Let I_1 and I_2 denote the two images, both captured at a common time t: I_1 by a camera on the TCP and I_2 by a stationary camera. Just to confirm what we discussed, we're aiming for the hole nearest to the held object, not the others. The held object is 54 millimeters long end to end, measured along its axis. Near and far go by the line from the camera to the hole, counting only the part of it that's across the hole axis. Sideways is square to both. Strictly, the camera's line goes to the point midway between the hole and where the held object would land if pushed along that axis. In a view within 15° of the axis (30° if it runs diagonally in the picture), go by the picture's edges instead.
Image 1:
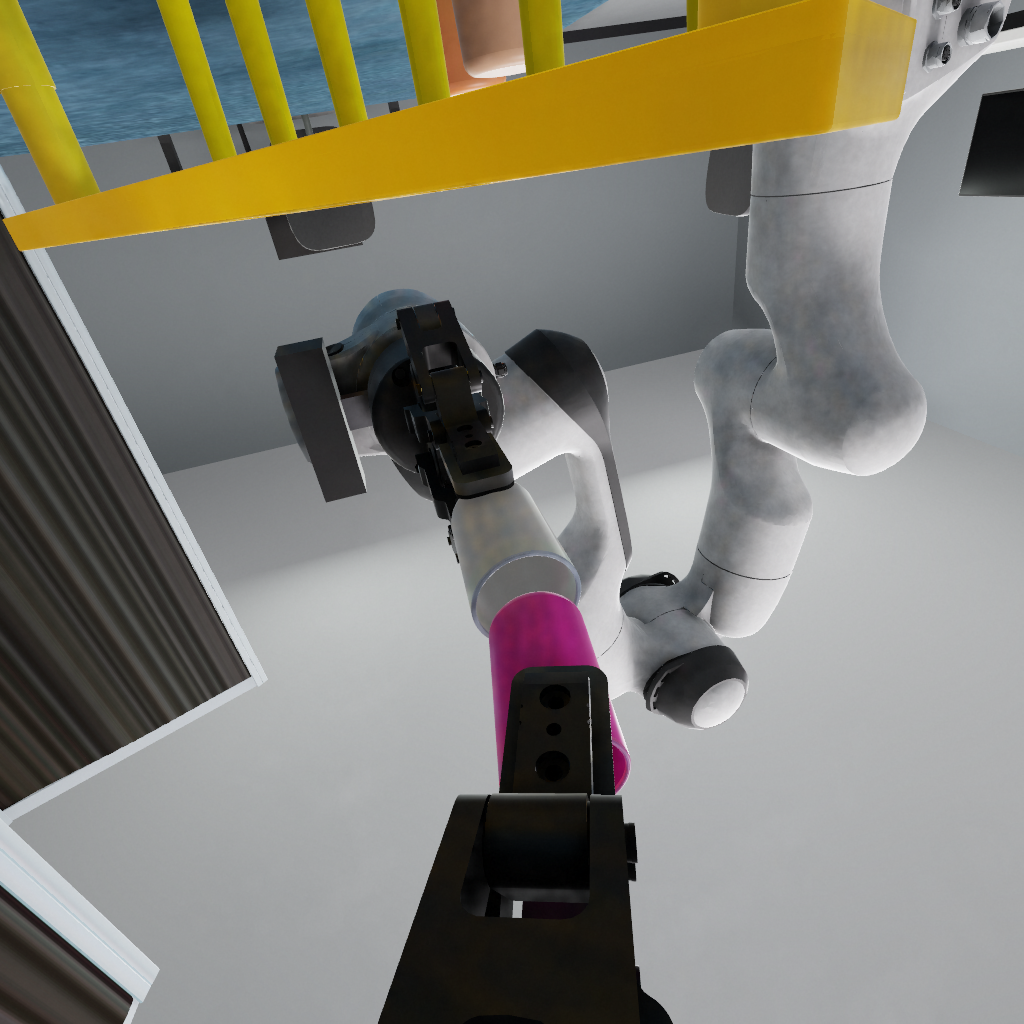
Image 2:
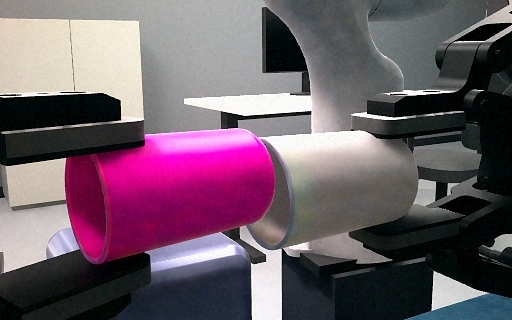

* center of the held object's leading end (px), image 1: [534, 622]
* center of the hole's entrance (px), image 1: [527, 600]
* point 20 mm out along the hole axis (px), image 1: [547, 643]
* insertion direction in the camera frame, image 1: [-0.26, -0.47, 0.84]
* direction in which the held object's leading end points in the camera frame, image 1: [-0.15, -0.51, 0.85]
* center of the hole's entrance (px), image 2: [261, 194]
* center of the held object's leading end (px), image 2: [251, 174]
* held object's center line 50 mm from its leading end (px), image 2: [95, 200]
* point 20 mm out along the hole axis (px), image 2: [203, 203]
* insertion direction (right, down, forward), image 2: [0.87, -0.11, 0.48]
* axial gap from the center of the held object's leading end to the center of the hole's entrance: 3.2 mm
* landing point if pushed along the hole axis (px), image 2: [260, 173]
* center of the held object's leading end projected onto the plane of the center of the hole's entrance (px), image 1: [531, 616]

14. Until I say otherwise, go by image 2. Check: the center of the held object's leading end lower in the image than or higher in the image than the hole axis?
higher

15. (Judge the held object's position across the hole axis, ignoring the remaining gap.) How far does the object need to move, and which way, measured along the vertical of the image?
6.5 mm toward the bottom

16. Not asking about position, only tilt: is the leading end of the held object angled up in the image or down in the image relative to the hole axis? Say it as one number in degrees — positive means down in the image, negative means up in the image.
-1

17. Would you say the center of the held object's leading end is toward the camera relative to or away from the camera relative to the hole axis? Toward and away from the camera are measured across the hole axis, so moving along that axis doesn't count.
toward

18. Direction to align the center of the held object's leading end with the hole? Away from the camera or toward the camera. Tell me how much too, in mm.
away, 1.4 mm

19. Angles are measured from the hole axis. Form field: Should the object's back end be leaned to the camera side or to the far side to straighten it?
The back end should be leaned 7° to the far side.

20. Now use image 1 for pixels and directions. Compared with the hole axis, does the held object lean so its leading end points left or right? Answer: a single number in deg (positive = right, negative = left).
+7

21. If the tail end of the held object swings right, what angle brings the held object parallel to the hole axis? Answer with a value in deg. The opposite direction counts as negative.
+7
